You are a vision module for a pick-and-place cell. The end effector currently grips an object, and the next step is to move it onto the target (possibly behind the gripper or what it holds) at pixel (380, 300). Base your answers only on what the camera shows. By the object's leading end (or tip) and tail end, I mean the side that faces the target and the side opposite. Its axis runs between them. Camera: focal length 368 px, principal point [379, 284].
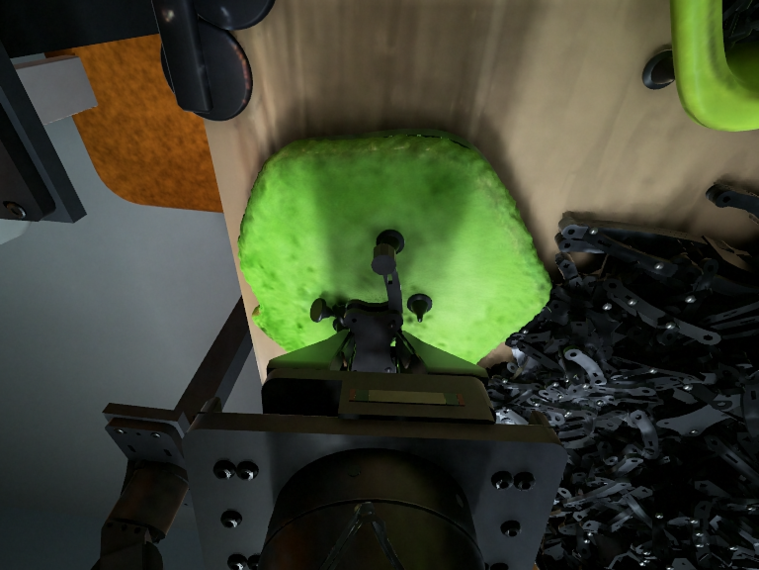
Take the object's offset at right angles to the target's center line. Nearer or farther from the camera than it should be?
nearer
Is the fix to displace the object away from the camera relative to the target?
Yes
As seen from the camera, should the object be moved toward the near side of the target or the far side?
far
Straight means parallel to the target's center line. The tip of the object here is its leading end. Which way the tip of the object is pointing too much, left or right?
It points too much to the left.
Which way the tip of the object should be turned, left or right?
It should be turned to the right.
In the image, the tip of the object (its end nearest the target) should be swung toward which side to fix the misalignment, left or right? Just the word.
right
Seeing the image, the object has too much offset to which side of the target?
The left
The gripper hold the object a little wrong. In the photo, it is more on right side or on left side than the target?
Left side
